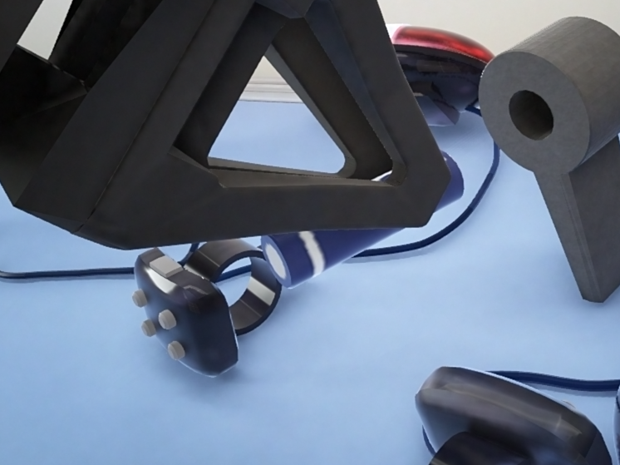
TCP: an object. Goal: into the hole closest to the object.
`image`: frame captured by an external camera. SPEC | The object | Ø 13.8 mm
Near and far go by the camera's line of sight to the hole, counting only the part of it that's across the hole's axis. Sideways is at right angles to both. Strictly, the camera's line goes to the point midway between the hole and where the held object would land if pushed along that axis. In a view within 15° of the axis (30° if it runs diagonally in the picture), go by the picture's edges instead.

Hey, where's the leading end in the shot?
[450, 173]
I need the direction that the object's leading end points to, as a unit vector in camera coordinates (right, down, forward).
[0.78, -0.39, 0.48]
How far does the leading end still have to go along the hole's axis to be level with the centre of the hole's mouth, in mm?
32.2 mm
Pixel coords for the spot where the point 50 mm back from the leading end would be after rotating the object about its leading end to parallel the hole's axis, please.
[294, 281]
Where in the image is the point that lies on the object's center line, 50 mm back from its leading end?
[275, 260]
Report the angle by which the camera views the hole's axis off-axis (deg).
45°
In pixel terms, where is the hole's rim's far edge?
[515, 126]
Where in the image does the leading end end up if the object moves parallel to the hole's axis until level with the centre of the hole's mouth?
[527, 119]
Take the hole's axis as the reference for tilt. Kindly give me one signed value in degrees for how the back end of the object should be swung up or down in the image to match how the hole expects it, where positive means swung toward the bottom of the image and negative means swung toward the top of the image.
+7°
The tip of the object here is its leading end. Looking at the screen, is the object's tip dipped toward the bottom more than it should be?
Yes
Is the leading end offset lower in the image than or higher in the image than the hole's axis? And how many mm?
Lower, 0.4 mm
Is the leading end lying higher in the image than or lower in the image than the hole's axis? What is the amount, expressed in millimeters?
Lower, 0.4 mm
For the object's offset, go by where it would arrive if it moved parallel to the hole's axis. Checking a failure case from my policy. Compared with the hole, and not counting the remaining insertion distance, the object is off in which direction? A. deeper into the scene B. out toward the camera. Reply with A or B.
A
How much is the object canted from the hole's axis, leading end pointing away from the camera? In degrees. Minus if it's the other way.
-4
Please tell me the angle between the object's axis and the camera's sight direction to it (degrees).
58°
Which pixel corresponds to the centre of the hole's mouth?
[530, 115]
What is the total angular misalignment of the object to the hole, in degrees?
8°
